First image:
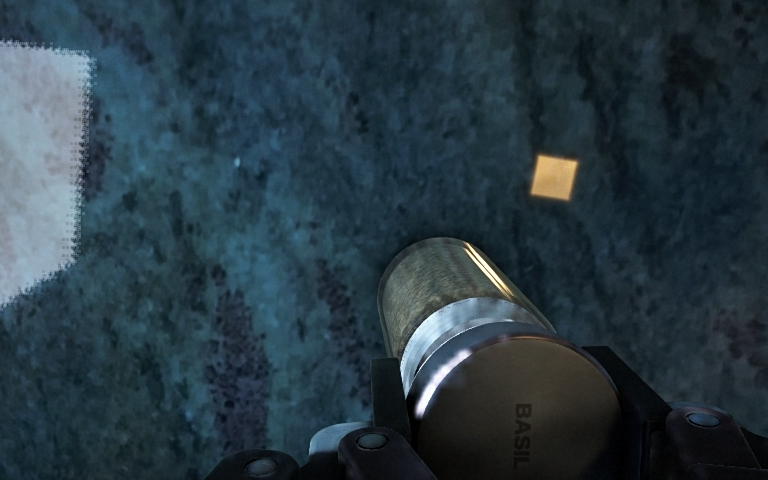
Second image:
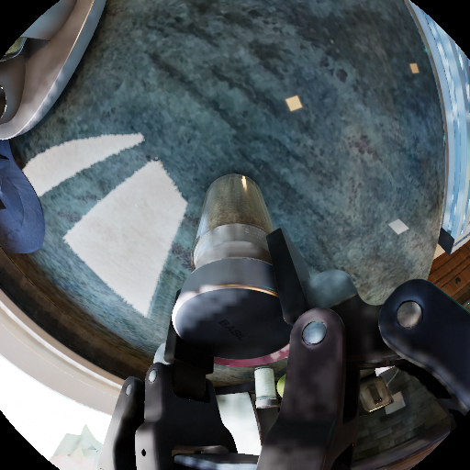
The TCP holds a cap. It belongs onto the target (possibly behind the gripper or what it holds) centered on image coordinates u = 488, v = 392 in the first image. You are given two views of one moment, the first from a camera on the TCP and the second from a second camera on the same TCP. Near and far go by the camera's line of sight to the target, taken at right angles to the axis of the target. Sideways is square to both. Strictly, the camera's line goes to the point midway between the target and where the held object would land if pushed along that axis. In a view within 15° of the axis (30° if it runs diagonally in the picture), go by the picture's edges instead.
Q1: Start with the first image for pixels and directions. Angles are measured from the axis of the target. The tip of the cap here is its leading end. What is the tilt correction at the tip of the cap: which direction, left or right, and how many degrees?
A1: Right, 4°
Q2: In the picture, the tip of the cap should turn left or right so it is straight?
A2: right
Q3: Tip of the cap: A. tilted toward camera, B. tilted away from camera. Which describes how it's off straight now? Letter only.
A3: B
